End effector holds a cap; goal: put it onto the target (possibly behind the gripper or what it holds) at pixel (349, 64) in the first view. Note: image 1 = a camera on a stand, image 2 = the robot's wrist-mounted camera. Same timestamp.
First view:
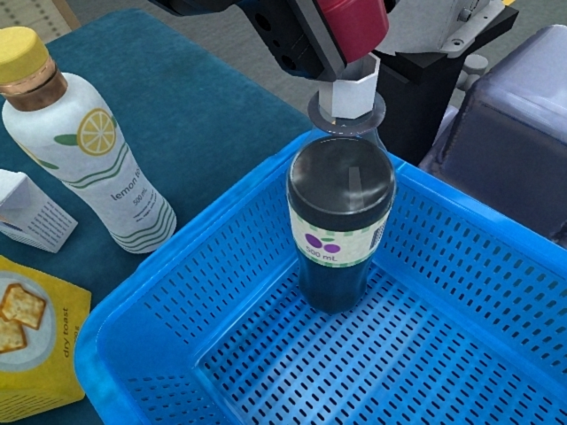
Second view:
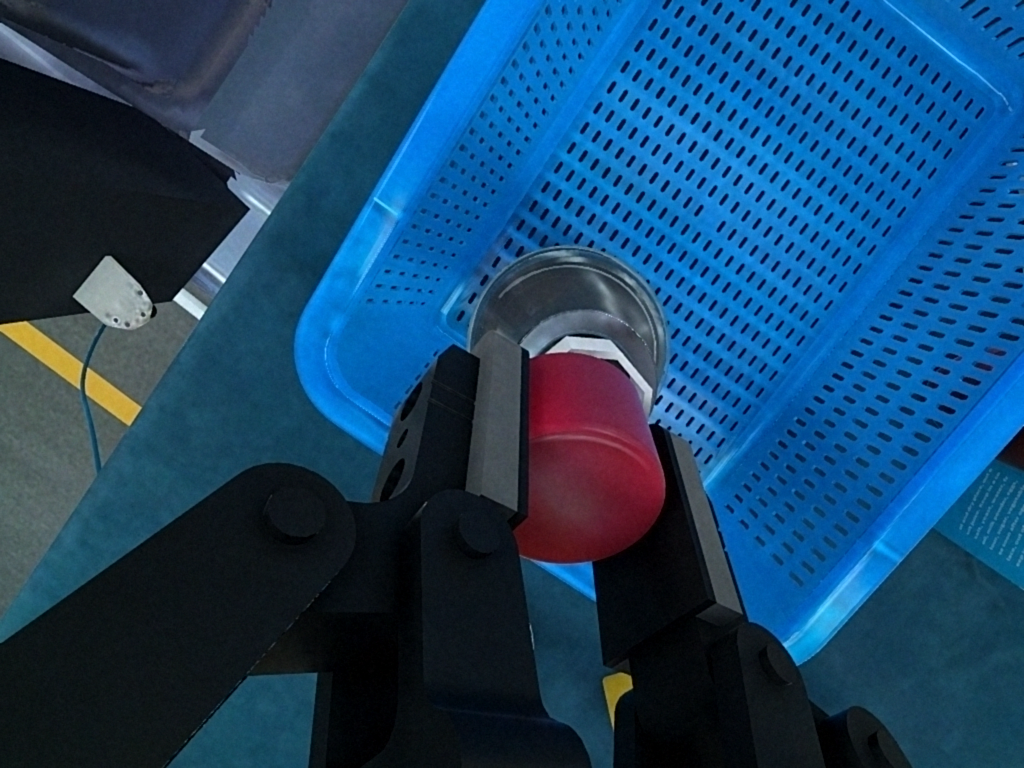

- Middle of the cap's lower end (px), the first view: (350, 38)
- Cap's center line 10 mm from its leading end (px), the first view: (341, 15)
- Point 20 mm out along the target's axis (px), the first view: (354, 12)
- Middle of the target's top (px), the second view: (590, 409)
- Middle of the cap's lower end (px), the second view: (560, 422)
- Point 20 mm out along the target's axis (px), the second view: (601, 439)
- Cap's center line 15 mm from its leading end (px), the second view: (567, 479)
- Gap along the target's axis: 6.9 mm
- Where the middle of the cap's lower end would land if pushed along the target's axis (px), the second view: (558, 412)
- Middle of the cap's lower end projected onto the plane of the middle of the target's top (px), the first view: (349, 55)
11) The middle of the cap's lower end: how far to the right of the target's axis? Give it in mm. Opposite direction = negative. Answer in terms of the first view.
-0.6
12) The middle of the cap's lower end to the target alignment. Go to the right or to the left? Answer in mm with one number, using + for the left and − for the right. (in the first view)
-0.6
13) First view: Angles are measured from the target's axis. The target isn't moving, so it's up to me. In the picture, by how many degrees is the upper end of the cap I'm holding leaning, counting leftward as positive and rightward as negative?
22°
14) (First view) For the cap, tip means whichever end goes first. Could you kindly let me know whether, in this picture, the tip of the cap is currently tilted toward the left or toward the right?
The tip is tilted toward the right.
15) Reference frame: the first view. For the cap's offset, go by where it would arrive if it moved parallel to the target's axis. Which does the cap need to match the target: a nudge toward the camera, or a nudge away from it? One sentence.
It needs a nudge toward the camera.
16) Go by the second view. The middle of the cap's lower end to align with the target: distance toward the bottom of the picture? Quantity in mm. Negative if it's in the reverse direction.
-0.7
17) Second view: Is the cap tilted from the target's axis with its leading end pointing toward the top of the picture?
Yes
